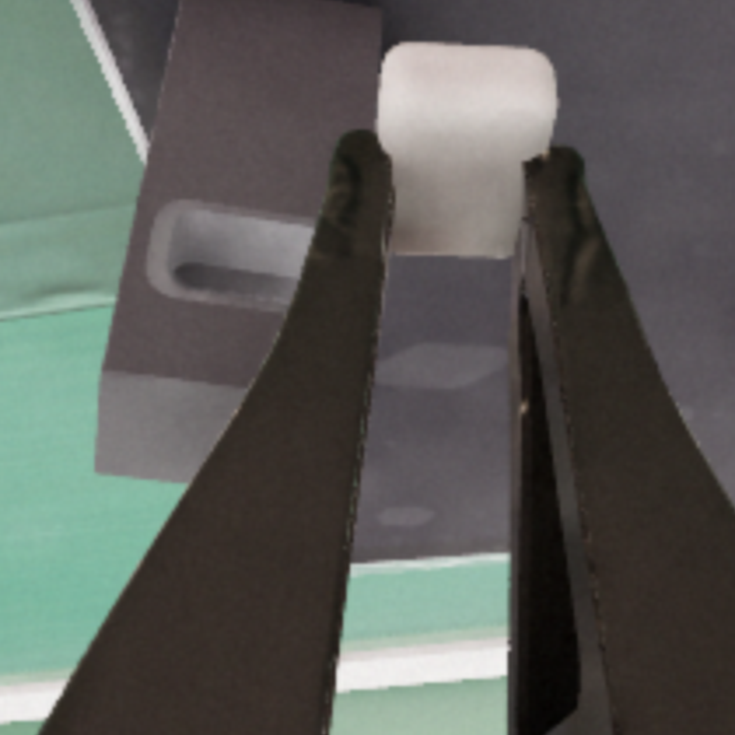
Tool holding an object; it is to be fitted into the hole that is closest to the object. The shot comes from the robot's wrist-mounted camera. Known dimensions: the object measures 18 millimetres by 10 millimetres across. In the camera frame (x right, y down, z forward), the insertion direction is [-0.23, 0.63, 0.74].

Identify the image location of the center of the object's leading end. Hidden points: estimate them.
(447, 233)
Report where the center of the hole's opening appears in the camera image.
(249, 257)
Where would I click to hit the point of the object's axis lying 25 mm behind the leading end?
(471, 73)
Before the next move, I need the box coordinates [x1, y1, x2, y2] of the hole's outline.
[166, 210, 329, 305]
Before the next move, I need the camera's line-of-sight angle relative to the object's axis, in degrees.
41 deg
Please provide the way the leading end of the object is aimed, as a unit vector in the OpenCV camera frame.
[-0.10, 0.66, 0.75]
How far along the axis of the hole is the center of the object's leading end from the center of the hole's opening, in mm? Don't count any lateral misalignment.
27.5 mm
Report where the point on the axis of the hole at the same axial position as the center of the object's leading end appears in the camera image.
(277, 117)
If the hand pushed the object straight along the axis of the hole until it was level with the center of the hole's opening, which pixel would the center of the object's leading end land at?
(398, 363)
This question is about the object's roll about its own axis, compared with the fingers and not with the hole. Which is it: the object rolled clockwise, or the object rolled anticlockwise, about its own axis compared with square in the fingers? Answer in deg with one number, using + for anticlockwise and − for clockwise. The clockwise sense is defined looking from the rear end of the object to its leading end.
3
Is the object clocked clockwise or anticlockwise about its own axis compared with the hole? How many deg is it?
anticlockwise, 2 deg
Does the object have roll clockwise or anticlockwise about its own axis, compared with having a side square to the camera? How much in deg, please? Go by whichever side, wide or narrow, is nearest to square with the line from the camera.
anticlockwise, 8 deg
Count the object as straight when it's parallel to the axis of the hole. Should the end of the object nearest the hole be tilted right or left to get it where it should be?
left
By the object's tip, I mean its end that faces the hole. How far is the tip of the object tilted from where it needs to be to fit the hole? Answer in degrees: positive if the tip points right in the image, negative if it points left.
+8°
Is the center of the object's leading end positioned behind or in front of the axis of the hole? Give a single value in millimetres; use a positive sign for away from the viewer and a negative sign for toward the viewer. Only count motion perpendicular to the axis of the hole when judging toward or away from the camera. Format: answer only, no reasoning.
-10.6
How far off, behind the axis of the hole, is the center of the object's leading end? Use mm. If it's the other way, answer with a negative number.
-10.6
